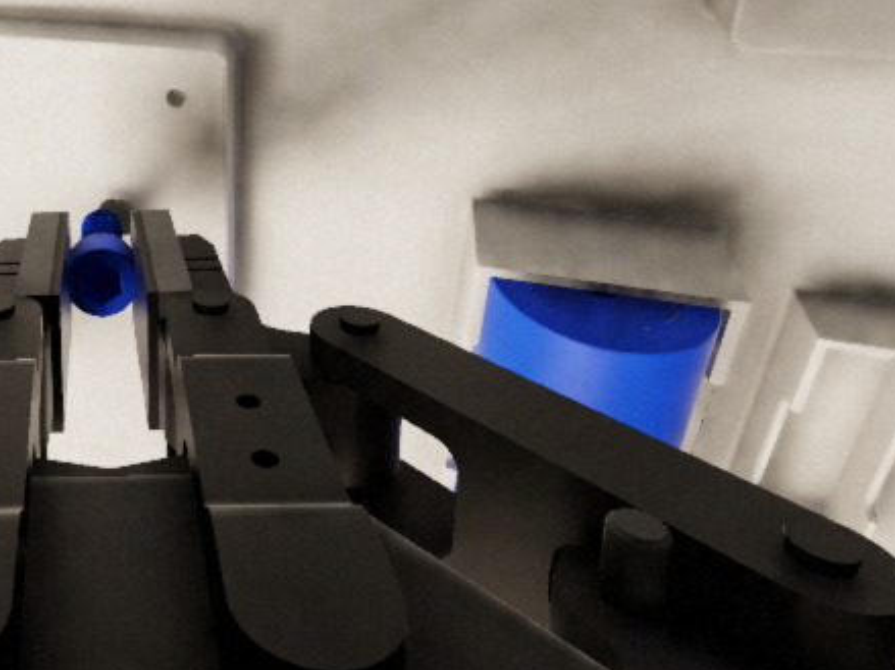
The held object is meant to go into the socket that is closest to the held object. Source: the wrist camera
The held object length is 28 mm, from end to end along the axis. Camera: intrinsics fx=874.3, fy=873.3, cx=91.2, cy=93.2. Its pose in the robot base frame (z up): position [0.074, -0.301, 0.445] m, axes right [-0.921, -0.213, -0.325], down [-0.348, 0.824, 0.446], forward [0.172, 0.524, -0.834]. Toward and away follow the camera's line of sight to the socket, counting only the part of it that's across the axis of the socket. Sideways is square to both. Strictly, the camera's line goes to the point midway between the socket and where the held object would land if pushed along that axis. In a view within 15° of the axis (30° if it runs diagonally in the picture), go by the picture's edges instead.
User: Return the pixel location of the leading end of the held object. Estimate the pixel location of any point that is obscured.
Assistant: (101, 227)

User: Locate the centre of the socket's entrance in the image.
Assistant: (118, 217)

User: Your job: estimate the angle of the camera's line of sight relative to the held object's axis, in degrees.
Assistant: 20

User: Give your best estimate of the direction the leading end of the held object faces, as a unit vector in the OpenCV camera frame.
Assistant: [0.01, -0.20, 0.98]

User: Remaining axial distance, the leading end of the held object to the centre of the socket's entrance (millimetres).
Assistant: 4.1 mm

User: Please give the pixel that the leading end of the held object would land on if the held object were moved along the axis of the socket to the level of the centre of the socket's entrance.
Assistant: (107, 215)

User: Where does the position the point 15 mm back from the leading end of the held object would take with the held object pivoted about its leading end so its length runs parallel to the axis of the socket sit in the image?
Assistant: (76, 272)

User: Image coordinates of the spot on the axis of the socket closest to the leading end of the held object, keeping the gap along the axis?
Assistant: (112, 228)

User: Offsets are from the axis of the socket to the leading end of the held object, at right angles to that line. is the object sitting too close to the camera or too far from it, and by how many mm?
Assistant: too far from the camera, 1.0 mm

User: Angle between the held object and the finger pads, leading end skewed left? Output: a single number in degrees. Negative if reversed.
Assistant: -1

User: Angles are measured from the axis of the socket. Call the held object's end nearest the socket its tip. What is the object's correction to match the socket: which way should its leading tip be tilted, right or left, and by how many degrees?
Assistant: Right, 10 degrees

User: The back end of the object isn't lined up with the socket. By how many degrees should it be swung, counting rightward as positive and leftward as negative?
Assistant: -10°

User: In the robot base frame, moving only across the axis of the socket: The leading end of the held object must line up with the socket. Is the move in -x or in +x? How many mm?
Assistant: 2.2 mm -x

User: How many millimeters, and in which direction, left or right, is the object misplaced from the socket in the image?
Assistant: 2.0 mm, left

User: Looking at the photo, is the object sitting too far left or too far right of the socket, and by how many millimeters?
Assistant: Too far left, 2.0 mm

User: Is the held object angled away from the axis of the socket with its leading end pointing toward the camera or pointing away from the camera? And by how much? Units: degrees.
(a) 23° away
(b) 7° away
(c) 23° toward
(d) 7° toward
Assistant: a

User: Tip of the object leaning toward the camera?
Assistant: No

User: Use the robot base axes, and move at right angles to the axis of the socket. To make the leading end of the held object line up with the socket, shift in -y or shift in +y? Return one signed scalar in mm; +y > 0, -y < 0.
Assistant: -0.7

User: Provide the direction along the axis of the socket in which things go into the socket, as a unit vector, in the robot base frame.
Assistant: [0.00, 0.00, -1.00]

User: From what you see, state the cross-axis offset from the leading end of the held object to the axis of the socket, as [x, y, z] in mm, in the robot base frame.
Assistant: [-2.2, -0.7, 0.0]

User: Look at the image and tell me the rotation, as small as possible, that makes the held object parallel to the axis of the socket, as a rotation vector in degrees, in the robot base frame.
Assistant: [-21, 14, 0]

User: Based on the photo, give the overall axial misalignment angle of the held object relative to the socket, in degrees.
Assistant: 25
